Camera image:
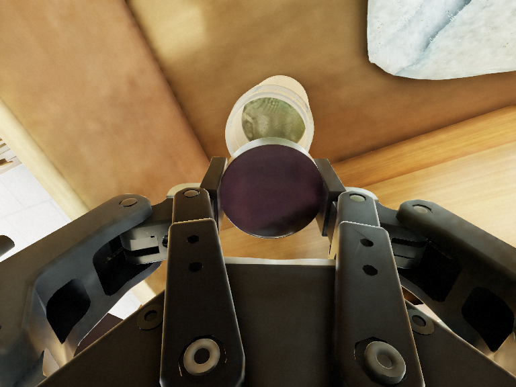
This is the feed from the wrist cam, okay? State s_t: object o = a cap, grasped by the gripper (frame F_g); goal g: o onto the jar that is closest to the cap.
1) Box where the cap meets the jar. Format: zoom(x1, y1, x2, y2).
zoom(130, 50, 360, 280)
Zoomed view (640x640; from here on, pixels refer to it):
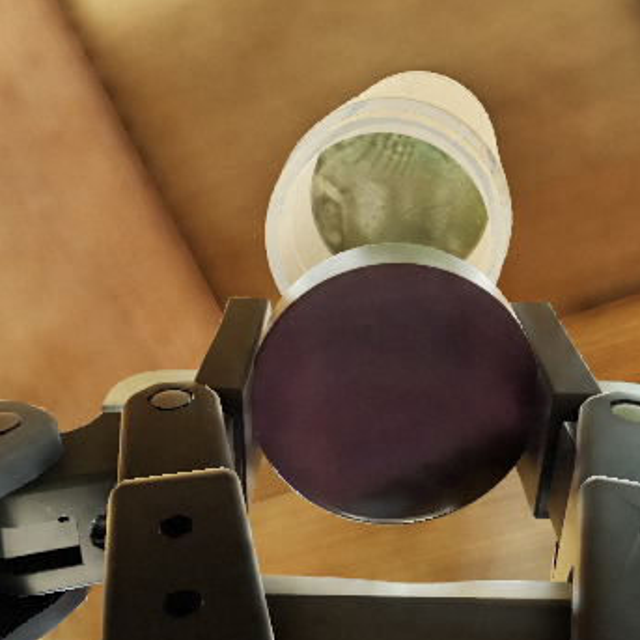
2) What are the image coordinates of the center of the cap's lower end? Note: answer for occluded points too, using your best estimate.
[391, 374]
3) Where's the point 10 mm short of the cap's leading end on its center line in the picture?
[393, 401]
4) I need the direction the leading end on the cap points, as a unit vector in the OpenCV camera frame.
[0.01, -0.44, 0.90]
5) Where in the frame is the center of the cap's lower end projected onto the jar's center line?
[379, 256]
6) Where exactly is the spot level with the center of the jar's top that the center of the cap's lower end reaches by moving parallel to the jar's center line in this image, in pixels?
[394, 360]
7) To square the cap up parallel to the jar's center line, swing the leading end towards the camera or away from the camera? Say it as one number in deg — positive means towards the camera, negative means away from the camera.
3
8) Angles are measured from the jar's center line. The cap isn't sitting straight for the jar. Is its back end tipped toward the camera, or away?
Toward
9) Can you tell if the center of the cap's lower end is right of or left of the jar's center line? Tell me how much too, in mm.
Right, 6 mm
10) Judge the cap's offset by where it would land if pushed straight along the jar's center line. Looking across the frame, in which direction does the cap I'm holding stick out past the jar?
To the right.
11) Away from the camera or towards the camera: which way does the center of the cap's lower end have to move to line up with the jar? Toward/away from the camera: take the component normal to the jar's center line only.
Towards
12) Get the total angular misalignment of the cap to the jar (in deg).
7°
